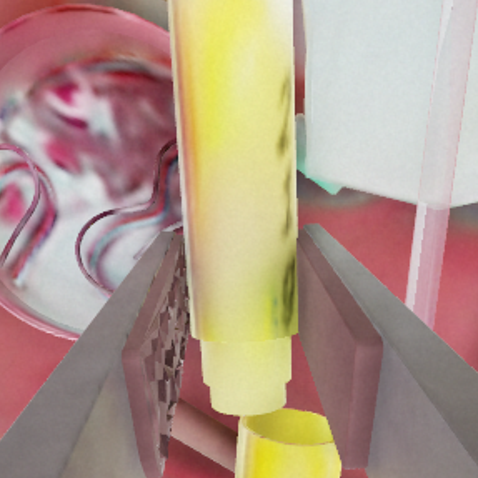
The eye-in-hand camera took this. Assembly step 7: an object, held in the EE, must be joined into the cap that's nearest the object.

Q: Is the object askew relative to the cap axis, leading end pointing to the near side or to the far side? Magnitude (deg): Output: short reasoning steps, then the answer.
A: If it were straight, the object would be seen about 72° from end-on
It's seen about 71° from end-on
Its tail end leans 72 - 71 = 1° to the near side, so its leading end points to the far side
So: Far side, 1 degree
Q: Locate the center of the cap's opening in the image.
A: (291, 425)
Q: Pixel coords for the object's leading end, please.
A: (248, 402)
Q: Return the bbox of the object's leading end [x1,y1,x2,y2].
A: [211, 390, 285, 415]
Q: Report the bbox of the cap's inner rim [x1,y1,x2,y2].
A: [246, 409, 337, 444]
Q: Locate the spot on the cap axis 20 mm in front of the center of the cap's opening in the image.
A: (300, 340)
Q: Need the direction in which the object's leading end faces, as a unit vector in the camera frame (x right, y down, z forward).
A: [0.05, 0.98, 0.19]
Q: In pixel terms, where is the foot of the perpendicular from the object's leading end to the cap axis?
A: (293, 406)
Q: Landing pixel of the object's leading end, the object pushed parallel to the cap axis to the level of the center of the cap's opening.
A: (246, 420)
